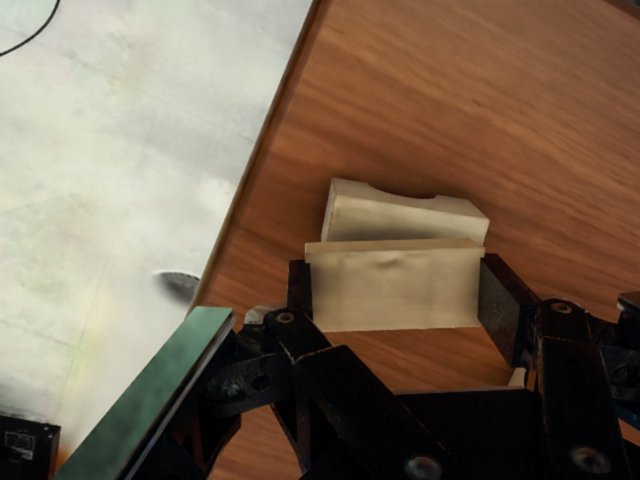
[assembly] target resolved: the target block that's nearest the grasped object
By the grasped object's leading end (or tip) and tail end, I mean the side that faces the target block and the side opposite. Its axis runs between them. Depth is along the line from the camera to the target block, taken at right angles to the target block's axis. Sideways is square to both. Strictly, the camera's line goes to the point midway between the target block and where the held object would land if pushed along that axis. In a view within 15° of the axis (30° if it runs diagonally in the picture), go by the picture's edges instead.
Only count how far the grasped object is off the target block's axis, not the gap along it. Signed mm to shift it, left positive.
-11.5 mm
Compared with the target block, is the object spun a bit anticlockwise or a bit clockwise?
anticlockwise
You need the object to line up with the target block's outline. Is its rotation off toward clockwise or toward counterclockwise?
It's off toward counterclockwise.
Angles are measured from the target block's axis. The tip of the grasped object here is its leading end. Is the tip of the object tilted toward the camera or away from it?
away
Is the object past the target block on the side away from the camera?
Yes
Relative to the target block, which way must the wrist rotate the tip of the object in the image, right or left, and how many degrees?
Right, 4 degrees
